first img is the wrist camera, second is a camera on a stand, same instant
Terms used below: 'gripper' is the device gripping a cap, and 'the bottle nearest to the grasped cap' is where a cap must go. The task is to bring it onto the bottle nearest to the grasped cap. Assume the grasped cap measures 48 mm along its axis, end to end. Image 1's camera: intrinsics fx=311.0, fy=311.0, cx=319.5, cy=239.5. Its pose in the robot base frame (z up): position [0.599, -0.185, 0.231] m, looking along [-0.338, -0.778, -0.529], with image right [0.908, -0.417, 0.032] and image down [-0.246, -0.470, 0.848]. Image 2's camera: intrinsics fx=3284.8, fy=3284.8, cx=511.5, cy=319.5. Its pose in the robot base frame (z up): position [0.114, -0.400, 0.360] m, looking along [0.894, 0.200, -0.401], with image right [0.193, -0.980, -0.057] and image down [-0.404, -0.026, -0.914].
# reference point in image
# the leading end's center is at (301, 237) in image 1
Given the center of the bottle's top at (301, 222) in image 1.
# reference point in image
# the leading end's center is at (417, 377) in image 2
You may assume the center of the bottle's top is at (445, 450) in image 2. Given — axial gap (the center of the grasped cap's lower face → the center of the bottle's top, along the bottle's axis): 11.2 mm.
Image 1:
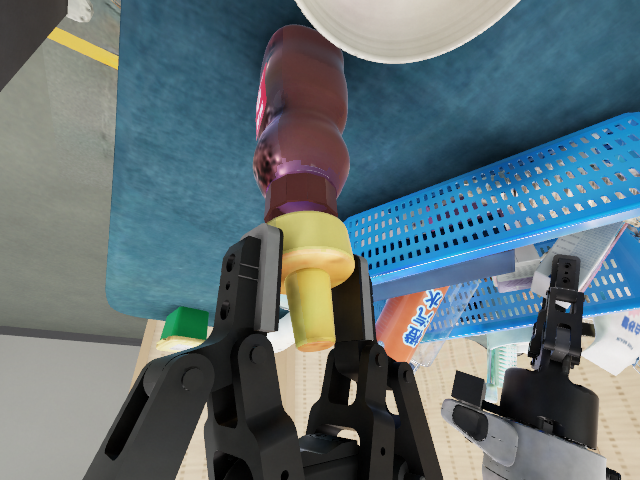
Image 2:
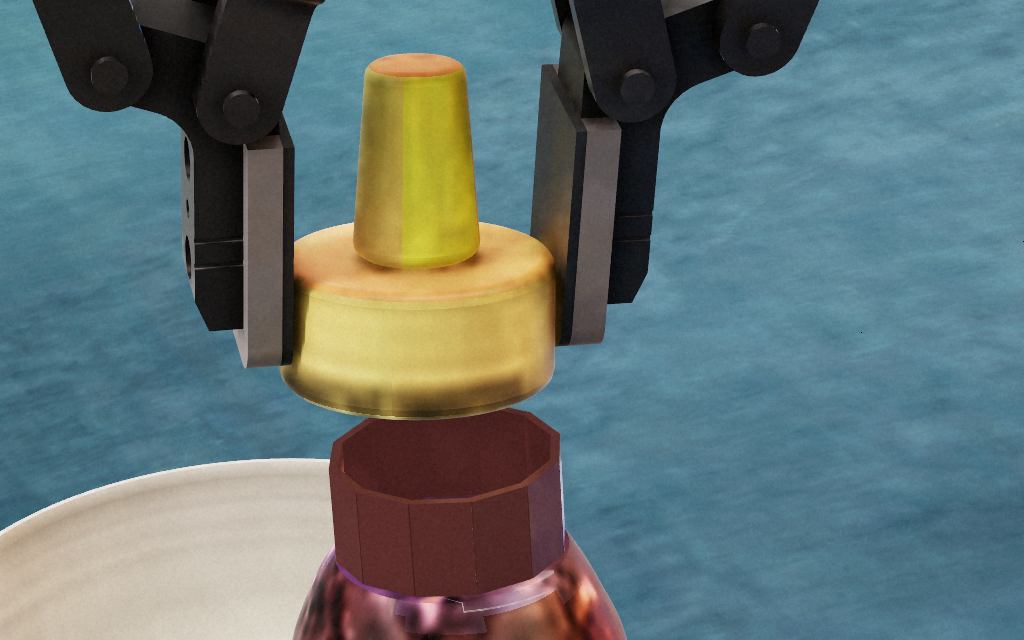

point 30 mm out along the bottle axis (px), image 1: (301, 280)
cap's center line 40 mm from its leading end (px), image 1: (313, 326)
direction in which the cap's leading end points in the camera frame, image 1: [-0.14, -0.84, 0.53]
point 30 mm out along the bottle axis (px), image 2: (431, 265)
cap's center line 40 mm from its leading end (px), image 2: (415, 116)
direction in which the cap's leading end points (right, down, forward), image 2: [0.00, 0.95, 0.31]
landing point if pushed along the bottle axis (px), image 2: (422, 444)
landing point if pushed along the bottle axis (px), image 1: (301, 217)
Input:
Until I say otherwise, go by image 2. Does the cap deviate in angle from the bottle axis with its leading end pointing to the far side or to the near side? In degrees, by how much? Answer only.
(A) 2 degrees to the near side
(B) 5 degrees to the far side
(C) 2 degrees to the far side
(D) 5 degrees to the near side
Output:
D
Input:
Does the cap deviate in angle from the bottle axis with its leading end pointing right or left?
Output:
left
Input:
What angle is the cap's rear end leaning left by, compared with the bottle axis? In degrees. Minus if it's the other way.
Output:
-4
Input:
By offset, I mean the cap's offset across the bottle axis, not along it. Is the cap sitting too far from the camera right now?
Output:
Yes
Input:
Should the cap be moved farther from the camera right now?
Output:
No
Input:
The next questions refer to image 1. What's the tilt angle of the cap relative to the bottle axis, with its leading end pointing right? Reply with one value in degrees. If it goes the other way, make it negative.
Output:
-6
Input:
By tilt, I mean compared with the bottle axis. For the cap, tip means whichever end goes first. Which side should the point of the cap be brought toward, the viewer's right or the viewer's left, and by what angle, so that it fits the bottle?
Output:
The viewer's right, 6°
